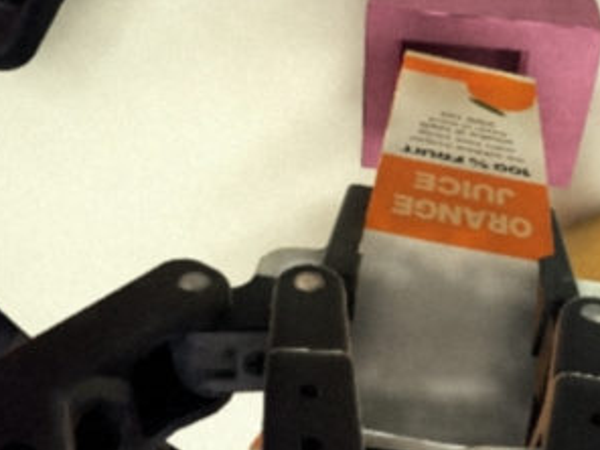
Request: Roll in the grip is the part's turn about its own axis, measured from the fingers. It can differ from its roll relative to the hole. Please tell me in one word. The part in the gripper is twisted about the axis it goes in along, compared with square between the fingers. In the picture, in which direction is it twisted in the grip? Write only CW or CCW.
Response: CW
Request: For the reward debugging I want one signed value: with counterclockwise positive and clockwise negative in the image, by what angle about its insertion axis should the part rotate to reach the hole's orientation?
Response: 8°
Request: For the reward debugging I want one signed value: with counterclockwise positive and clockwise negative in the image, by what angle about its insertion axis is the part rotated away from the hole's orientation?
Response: -8°
